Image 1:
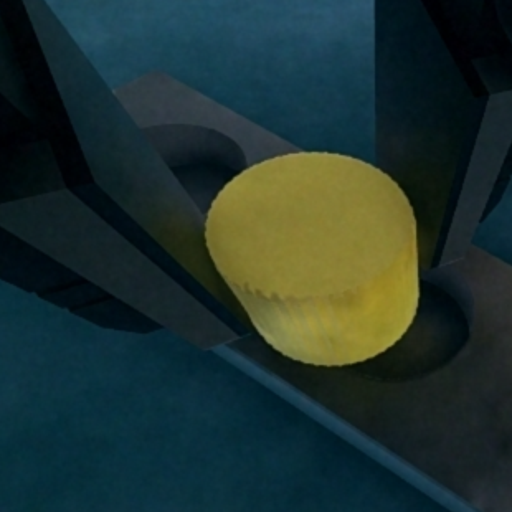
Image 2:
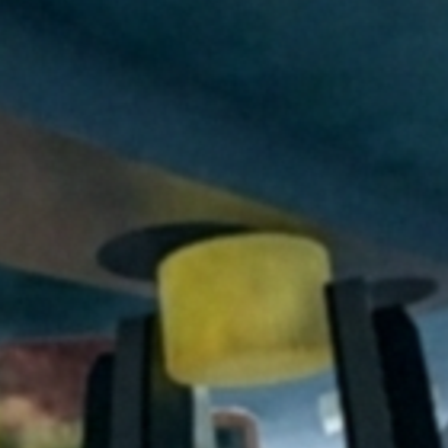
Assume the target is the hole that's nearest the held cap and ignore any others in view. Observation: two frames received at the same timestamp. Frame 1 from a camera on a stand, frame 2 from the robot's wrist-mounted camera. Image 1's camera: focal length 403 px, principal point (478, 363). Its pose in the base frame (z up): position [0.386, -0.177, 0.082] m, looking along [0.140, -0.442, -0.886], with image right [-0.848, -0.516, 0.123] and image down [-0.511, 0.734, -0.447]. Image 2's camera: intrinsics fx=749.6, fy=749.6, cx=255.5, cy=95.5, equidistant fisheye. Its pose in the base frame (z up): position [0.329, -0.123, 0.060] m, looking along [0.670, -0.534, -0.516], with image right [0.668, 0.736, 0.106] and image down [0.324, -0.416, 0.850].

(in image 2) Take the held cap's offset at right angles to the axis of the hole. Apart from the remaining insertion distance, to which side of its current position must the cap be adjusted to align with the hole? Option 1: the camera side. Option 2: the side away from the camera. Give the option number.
1

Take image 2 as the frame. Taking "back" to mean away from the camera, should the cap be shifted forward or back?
forward
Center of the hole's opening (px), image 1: (394, 306)
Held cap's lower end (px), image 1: (338, 295)
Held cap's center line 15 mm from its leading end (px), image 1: (320, 238)
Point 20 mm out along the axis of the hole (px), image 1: (386, 229)
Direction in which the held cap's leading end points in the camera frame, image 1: [-0.12, 0.44, 0.89]
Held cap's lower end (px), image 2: (243, 264)
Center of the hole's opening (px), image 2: (185, 255)
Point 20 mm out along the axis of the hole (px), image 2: (194, 367)
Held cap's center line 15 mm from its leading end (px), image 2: (252, 345)
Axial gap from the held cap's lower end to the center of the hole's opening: 1 mm
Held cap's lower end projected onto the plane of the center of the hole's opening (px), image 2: (242, 257)
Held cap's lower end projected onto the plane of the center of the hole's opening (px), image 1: (339, 299)

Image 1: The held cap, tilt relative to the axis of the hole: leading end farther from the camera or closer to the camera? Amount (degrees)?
0°
